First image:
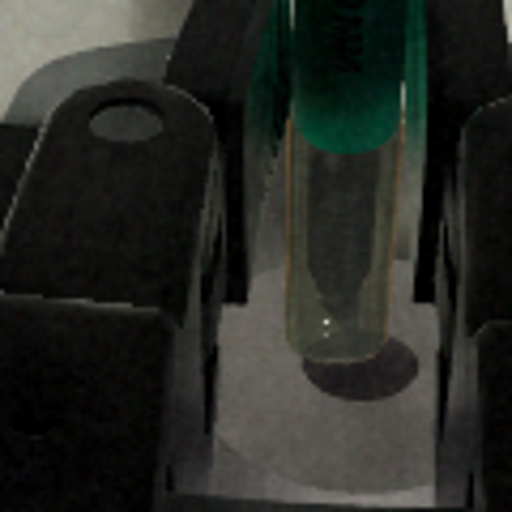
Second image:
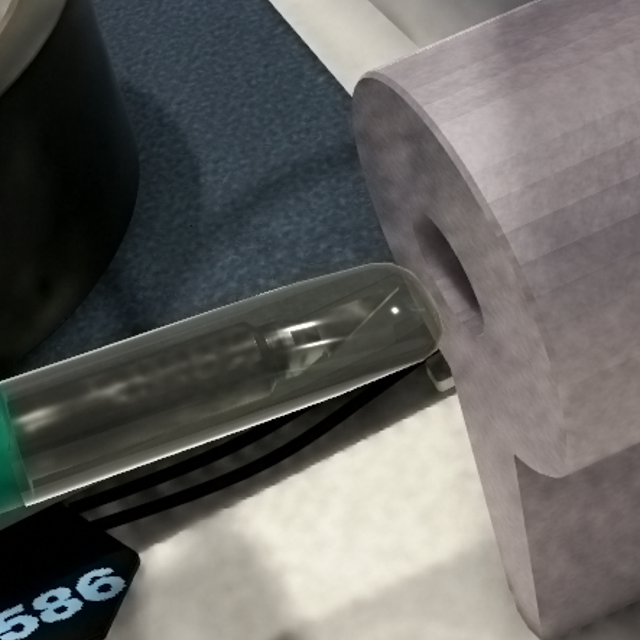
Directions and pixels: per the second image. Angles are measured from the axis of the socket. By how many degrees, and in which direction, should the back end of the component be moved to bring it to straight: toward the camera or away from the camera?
6.5°, away from the camera
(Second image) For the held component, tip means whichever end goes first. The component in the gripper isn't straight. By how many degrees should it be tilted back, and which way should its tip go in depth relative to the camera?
6.5°, tip toward the camera
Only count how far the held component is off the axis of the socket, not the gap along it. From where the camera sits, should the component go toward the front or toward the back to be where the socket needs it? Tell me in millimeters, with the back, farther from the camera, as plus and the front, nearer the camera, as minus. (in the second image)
+3 mm
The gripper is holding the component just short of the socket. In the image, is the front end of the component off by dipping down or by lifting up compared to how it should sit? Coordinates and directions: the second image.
down
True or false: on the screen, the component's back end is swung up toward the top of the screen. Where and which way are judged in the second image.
True
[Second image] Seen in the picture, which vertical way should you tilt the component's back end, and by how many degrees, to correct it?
Down, 4.7°
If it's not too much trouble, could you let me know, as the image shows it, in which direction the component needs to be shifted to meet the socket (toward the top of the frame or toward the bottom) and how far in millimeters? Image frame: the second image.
Toward the top of the frame, 2 mm
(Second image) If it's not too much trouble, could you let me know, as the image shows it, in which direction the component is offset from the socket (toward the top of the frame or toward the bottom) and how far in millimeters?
Toward the bottom of the frame, 2 mm
